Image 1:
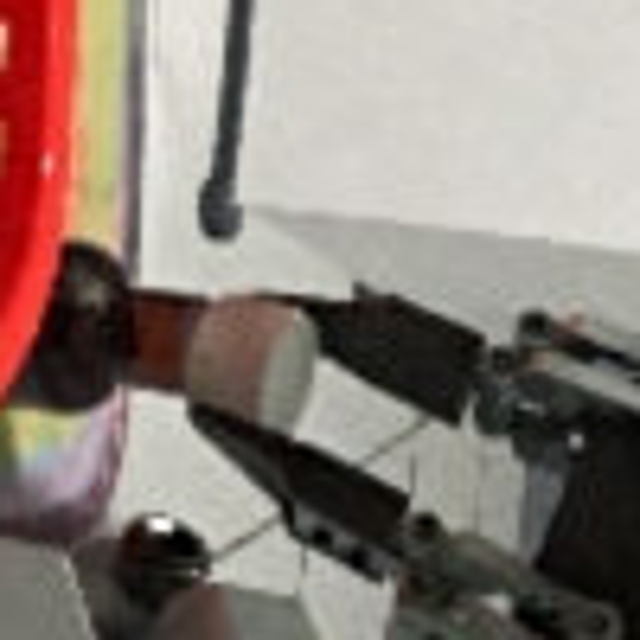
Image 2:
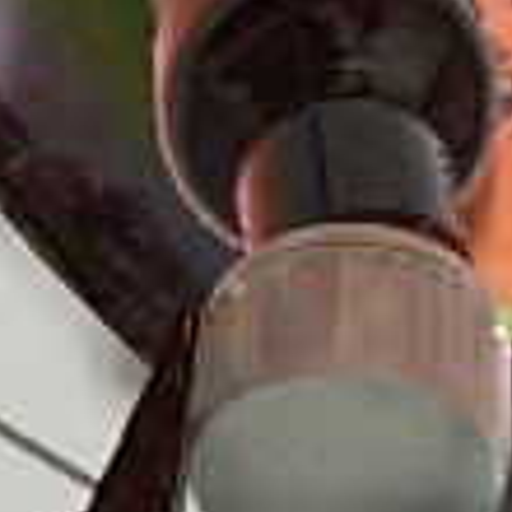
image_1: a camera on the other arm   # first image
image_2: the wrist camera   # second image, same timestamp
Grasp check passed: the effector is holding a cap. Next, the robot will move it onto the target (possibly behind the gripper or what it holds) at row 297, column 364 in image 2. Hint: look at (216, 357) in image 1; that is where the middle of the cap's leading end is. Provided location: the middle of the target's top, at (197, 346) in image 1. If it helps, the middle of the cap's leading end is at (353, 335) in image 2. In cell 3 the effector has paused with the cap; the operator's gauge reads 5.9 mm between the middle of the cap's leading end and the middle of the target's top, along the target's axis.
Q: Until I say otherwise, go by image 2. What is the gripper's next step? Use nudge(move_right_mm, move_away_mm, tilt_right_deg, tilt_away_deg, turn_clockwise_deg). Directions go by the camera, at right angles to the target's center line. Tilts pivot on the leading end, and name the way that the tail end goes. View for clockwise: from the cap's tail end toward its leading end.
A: nudge(1.9, 0.2, 9, 0, 0)
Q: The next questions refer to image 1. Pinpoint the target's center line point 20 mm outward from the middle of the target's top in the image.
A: (270, 358)
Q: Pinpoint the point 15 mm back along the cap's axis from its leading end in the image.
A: (268, 375)
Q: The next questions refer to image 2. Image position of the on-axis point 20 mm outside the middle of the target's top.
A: (390, 429)
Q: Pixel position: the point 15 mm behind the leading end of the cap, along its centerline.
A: (347, 440)
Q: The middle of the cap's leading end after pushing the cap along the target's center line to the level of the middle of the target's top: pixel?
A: (347, 299)
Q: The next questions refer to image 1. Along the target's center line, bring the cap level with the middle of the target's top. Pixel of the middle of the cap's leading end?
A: (195, 353)
